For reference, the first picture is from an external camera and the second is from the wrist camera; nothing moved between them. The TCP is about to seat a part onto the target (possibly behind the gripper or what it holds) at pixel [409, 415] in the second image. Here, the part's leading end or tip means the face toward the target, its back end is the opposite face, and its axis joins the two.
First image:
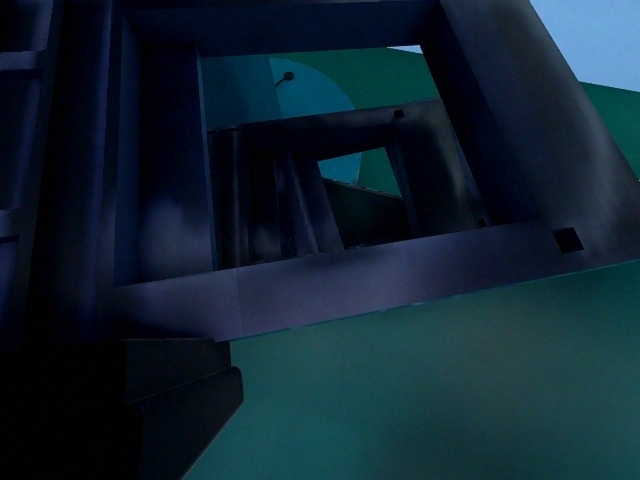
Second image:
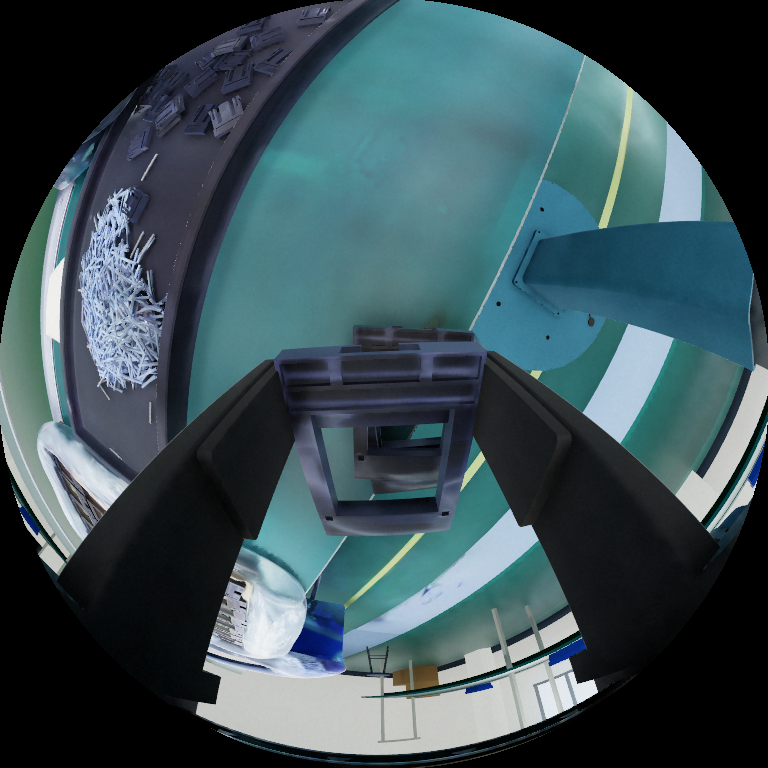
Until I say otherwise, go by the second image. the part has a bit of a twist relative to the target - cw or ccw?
ccw
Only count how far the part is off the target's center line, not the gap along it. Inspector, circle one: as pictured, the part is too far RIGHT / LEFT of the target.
Left
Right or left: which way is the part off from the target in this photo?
It's off to the left.
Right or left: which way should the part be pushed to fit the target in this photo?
It should be pushed to the right.
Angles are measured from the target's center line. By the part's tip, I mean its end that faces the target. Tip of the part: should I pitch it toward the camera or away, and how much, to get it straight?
Away, 7°
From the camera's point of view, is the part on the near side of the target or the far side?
The near side.
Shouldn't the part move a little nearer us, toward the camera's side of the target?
No
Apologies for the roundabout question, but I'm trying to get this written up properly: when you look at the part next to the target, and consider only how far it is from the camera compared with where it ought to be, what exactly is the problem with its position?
It's too close to the camera
